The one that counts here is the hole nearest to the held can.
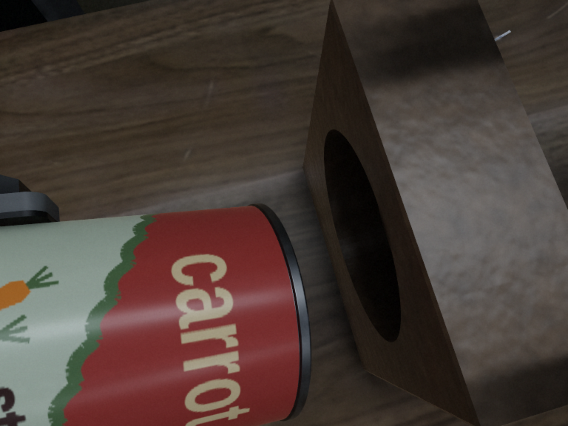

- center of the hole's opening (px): (356, 235)
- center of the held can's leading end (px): (268, 307)
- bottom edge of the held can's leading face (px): (285, 417)
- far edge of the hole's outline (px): (339, 244)
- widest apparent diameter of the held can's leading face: 218 px
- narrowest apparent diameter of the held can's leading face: 65 px
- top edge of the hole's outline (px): (326, 135)
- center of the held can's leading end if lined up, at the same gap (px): (256, 262)
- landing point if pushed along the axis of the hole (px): (366, 280)
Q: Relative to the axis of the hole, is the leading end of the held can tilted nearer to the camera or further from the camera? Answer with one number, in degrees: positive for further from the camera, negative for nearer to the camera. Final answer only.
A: 17
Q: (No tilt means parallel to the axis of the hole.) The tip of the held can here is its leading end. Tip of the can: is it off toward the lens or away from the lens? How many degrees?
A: Away from the lens, 17°
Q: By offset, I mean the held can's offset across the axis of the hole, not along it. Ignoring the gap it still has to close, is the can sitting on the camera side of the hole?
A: No
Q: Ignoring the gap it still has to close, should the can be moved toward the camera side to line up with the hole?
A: Yes
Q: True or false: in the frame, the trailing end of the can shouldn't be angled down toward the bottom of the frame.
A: False
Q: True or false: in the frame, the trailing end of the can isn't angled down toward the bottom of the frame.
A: True
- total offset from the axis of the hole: 15 mm
